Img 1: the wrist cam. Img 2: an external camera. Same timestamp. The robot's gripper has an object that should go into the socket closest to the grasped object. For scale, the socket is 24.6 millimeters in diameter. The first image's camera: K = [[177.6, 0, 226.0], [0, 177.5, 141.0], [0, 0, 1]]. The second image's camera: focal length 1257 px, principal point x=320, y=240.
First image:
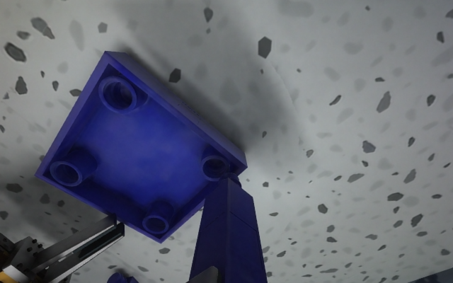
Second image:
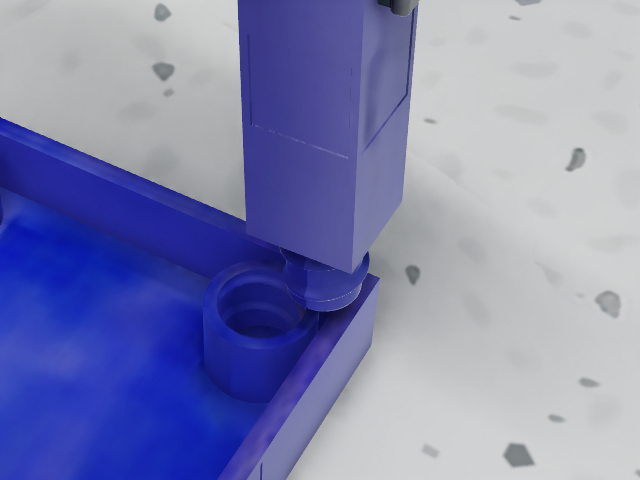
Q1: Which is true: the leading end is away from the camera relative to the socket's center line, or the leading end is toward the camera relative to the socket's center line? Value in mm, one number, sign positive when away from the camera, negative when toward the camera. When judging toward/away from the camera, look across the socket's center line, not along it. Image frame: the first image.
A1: 6.1
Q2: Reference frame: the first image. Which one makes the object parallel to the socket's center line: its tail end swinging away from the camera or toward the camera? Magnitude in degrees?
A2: Away, 2°
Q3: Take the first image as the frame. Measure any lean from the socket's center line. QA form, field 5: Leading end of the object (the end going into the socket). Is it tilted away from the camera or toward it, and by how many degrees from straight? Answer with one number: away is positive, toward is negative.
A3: 2°
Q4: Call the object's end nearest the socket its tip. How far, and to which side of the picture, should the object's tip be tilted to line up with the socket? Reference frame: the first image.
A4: 2° to the left
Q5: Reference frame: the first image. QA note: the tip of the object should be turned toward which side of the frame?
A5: Left
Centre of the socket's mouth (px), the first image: x=214, y=168
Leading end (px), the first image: x=229, y=180
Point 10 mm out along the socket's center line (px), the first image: x=213, y=174
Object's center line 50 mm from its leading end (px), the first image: x=228, y=219
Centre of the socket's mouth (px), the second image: x=261, y=303
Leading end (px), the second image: x=323, y=284
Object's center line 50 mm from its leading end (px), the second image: x=327, y=144
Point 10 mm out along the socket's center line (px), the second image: x=262, y=279
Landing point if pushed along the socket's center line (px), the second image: x=321, y=312
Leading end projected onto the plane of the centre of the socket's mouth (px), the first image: x=229, y=174
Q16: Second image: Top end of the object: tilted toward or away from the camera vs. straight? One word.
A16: away
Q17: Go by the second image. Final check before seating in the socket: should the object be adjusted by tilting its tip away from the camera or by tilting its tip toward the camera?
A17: It should be adjusted by tilting its tip 2° away from the camera.
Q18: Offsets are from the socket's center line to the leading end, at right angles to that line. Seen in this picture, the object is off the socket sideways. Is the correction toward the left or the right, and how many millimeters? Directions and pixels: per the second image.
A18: Toward the left, 16.9 mm
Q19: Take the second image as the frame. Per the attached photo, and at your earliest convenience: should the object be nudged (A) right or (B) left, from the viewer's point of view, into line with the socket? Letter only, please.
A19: B
